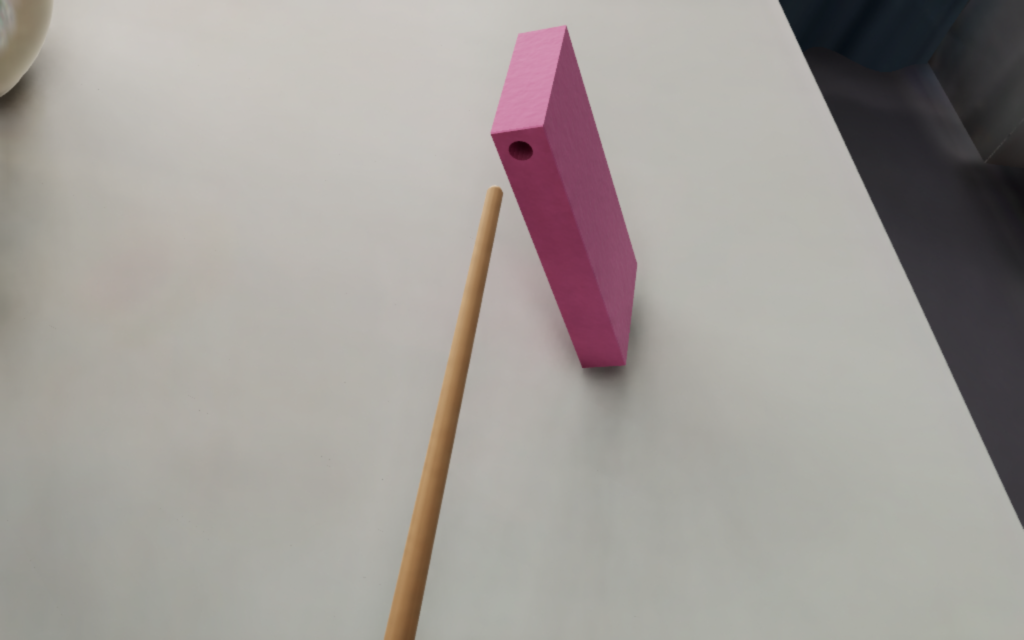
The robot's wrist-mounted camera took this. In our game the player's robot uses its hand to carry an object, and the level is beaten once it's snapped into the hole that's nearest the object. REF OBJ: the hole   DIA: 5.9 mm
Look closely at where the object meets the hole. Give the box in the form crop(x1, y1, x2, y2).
crop(340, 70, 600, 330)
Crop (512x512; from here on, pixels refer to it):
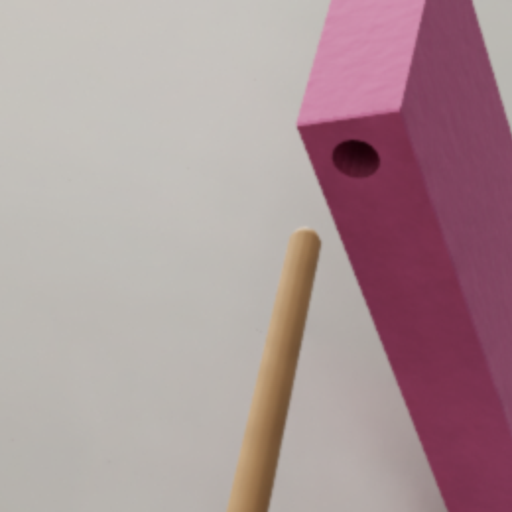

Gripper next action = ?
Swing the object's rear end 12° toward the camera, pivoting on its leading end. Move the object 3 mm right and 2 mm away from the camera. Then slide it straight in.
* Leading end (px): (307, 231)
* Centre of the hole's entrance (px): (355, 159)
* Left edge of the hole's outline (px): (332, 152)
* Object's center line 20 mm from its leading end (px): (276, 375)
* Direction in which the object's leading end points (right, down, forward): [0.16, -0.87, 0.47]
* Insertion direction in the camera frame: [0.16, -0.75, 0.64]
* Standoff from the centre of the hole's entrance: 17 mm
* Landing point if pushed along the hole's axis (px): (331, 140)
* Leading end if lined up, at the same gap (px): (333, 250)
